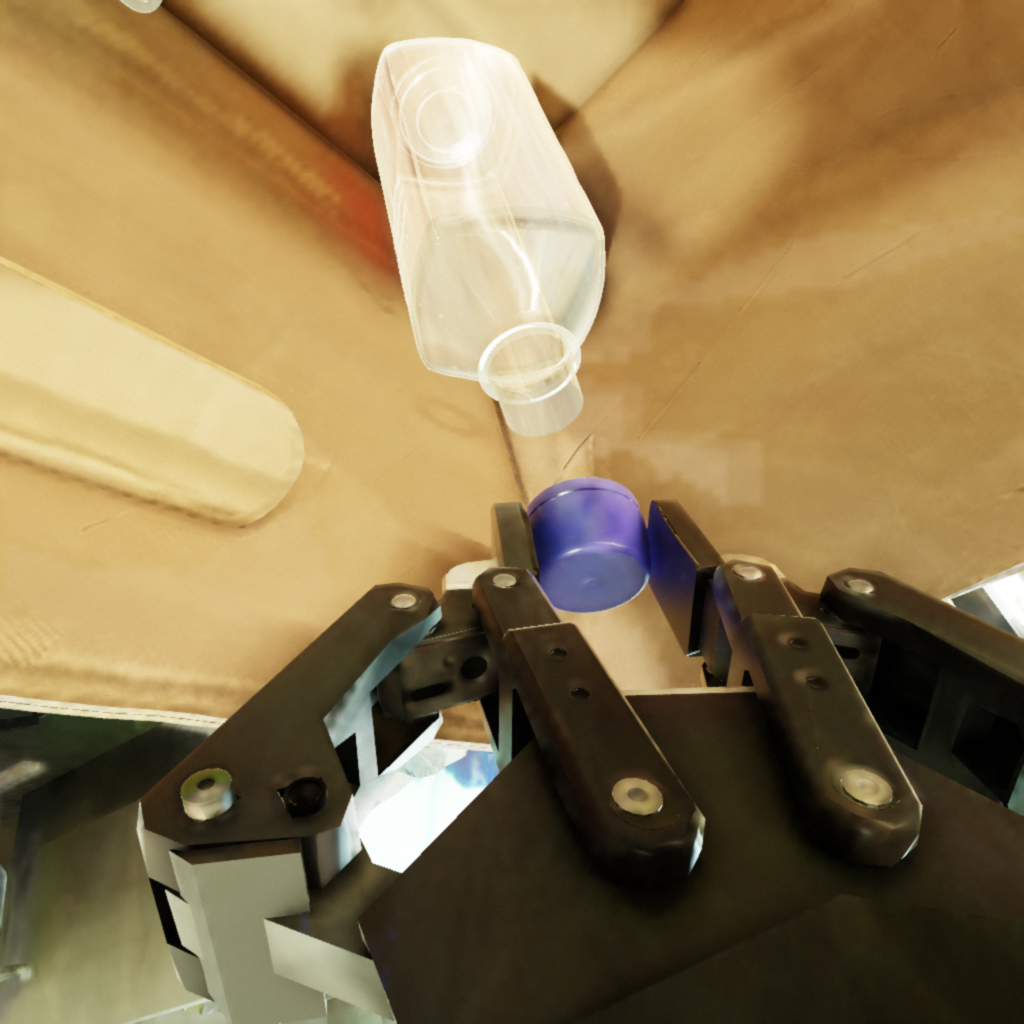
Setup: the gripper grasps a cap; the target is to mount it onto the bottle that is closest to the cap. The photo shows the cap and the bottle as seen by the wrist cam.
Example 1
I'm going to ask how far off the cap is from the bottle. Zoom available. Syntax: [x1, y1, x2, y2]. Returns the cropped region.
[470, 330, 760, 620]
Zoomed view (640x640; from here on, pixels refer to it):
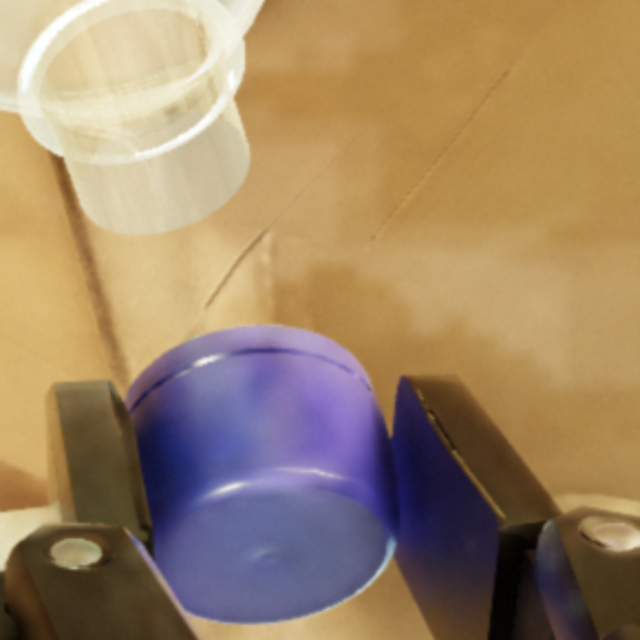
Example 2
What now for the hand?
Swing the cap's rear end 7° to the right and 9° away from the viewer, pivoting on its leading end. Then guide it straight on.
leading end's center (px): (244, 408)
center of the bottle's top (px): (165, 177)
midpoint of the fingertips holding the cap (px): (255, 448)
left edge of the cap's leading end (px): (122, 437)
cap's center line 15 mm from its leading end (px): (261, 510)
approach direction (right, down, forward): [-0.22, -0.81, 0.55]
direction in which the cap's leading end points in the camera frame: [-0.06, -0.75, 0.66]
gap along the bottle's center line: 36.9 mm
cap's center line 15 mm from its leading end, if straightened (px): (281, 516)
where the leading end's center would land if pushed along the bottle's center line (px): (167, 181)
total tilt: 12°
